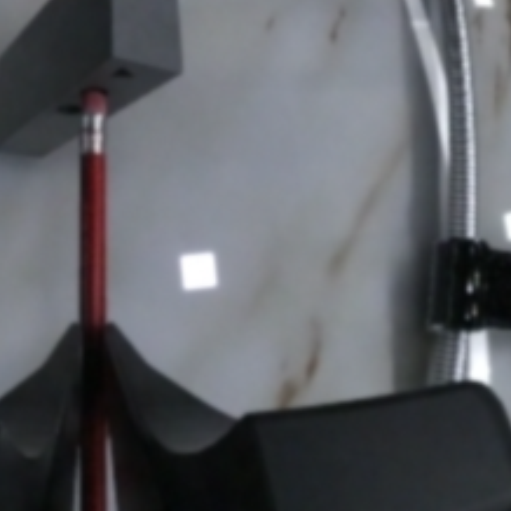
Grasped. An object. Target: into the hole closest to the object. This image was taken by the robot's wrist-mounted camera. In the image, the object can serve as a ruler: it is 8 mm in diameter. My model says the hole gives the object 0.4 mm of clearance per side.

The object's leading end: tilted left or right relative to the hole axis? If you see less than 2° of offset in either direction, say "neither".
neither
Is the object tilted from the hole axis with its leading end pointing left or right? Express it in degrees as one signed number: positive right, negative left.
0.6
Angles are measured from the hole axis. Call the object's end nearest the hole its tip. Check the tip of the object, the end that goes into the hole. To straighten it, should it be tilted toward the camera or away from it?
Toward the camera
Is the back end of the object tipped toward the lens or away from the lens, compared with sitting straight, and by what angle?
Toward the lens, 3.9°
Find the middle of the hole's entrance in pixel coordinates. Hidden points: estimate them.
[93, 93]
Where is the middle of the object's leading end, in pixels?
[93, 95]
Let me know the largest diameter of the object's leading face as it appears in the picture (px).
24 px
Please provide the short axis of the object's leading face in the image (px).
11 px
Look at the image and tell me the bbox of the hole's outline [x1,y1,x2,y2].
[79, 87, 108, 98]
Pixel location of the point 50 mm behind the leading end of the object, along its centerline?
[92, 262]
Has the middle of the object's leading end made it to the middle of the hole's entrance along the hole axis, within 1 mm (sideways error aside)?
Yes
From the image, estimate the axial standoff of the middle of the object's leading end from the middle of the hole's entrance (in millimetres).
1 mm
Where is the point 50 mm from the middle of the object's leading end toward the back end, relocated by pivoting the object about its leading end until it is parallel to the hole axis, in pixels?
[94, 264]
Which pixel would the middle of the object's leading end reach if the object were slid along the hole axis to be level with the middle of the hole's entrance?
[93, 93]
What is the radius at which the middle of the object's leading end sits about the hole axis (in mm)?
0 mm
